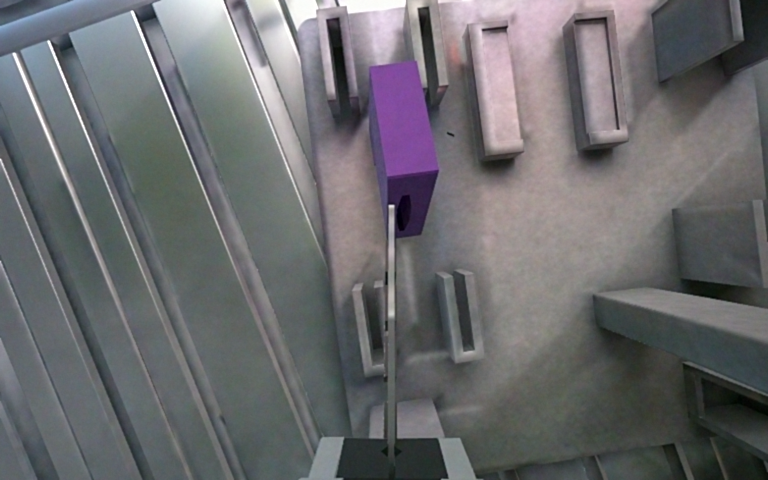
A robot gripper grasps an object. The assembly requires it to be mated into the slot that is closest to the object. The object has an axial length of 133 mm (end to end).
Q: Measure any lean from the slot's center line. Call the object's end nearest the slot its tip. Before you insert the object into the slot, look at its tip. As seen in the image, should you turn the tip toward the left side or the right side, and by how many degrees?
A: The left side, 7.7 degrees
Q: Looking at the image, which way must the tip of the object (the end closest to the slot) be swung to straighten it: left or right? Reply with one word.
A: left
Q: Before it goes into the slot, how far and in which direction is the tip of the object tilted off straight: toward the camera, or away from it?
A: 10.6° away from the camera
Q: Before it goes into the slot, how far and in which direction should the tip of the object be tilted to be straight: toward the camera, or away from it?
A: 10.6° toward the camera
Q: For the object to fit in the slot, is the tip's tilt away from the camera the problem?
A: Yes
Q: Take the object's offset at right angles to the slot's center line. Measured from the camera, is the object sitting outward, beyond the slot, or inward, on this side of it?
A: Inward
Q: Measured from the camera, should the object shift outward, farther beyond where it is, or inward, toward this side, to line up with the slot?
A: Outward
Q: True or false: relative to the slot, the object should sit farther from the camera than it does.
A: True
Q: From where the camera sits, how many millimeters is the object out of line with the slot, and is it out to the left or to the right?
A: 4.9 mm, to the left
